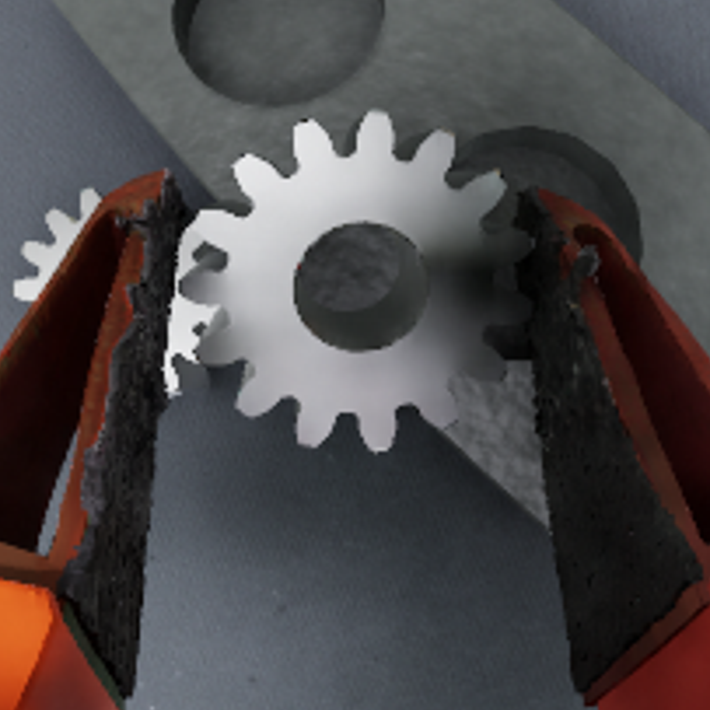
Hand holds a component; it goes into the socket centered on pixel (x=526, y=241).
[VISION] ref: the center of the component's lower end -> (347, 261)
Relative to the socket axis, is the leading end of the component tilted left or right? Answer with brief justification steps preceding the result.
Leading end at (347, 261)
20 mm back along its center line: (358, 281)
If it were straight, that would be at (340, 242)
The difference has a component of 16.9 px right
At about 8.18 px/mm, that's 16.9 / 8.18 = 2.1 mm
Its rear end leans asin(2.1 / 20) = 6° that way, so its leading end points left
=> left

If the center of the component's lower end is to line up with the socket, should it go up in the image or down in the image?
up

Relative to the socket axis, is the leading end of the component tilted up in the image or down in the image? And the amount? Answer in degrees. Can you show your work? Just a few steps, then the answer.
Leading end at (347, 261)
20 mm back along its center line: (358, 281)
If it were straight, that would be at (340, 242)
The difference has a component of 38.8 px down in the image
At about 7.86 px/mm, that's 38.8 / 7.86 = 4.9 mm
Its rear end leans asin(4.9 / 20) = 14° that way, so its leading end points up in the image
=> up, 14°
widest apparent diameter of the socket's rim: 239 px
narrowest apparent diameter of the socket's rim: 232 px
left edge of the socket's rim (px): (403, 251)
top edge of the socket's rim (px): (514, 126)
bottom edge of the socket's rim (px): (535, 361)

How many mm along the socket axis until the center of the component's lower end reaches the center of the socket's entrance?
Unclear when looking along the axis: roughly 23 to 39 mm. A side view would help.
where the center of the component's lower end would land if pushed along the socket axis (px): (355, 279)
